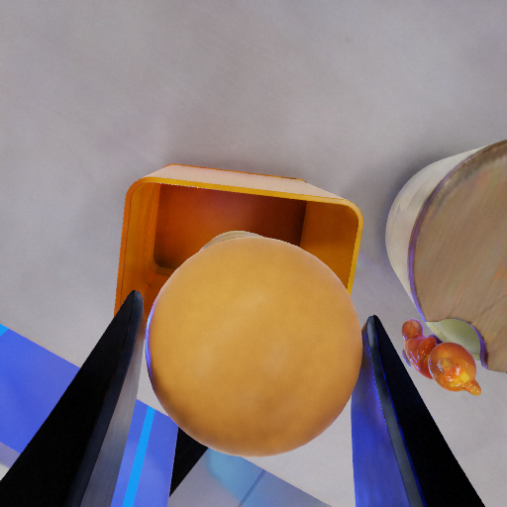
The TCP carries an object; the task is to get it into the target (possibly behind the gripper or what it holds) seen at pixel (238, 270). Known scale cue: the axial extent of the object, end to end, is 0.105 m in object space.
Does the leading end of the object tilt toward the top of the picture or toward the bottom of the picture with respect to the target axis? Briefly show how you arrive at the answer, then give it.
Leading end at (237, 272)
50 mm back along its center line: (245, 305)
If it were straight, that would be at (244, 314)
The difference has a component of 9.0 px toward the top of the picture
At about 3.58 px/mm, that's 9.0 / 3.58 = 2.5 mm
Its tail end leans asin(2.5 / 50) = 3° that way, so its leading end points toward the bottom of the picture
Answer: down
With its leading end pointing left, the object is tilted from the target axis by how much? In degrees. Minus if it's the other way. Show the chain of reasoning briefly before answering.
Leading end at (237, 272)
50 mm back along its center line: (245, 305)
If it were straight, that would be at (244, 314)
The difference has a component of 0.5 px right
At about 3.72 px/mm, that's 0.5 / 3.72 = 0.1 mm
Its tail end leans asin(0.1 / 50) = 0° that way
Answer: 0
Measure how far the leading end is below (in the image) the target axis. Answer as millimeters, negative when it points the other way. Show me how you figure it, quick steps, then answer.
Leading end at (237, 272), target at (238, 270)
Gap along the axis ≈ 2.1 mm
Pushed straight in, it lands at (237, 270)
Its miss has a component of 0.7 px toward the bottom of the picture
Scale that way ≈ 2.69 px/mm
Offset = 0.7 / 2.69 = 0.3 mm
Answer: 0.3
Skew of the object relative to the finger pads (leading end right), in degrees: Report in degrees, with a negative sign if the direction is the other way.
-1
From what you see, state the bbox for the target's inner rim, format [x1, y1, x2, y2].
[117, 178, 360, 353]
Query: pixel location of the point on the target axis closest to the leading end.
(238, 271)
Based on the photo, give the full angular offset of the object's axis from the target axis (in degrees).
3°
